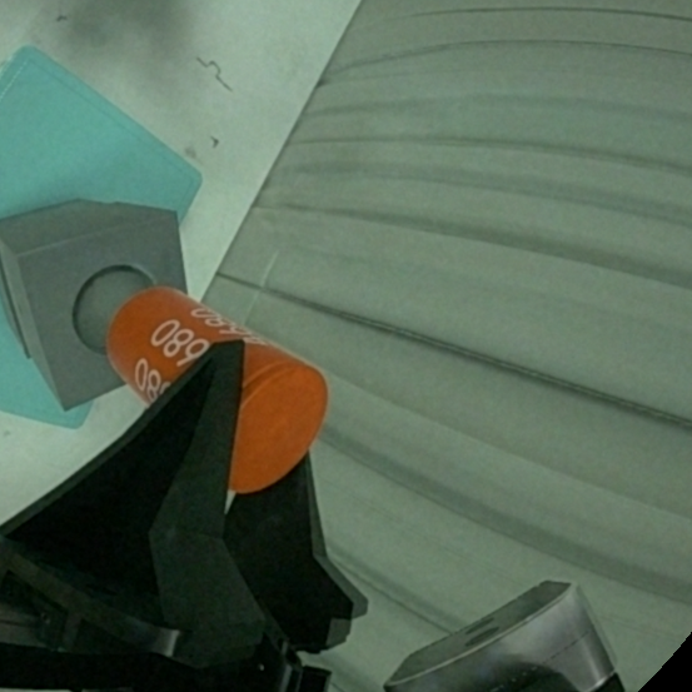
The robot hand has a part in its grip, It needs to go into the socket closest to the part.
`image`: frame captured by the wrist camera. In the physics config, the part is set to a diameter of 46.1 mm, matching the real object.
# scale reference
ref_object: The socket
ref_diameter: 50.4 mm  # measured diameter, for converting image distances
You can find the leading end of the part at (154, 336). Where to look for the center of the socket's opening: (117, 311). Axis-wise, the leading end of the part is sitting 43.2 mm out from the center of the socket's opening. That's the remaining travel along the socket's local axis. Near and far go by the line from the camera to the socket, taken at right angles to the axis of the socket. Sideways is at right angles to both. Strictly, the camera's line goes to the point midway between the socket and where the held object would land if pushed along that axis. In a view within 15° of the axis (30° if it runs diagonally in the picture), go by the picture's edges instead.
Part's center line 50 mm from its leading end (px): (220, 390)
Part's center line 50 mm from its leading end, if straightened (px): (226, 383)
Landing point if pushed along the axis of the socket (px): (114, 308)
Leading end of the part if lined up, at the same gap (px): (158, 339)
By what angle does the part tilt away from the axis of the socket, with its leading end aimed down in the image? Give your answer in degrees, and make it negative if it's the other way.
-4
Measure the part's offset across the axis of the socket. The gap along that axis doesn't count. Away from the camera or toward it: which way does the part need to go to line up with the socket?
away
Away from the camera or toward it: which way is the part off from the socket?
toward
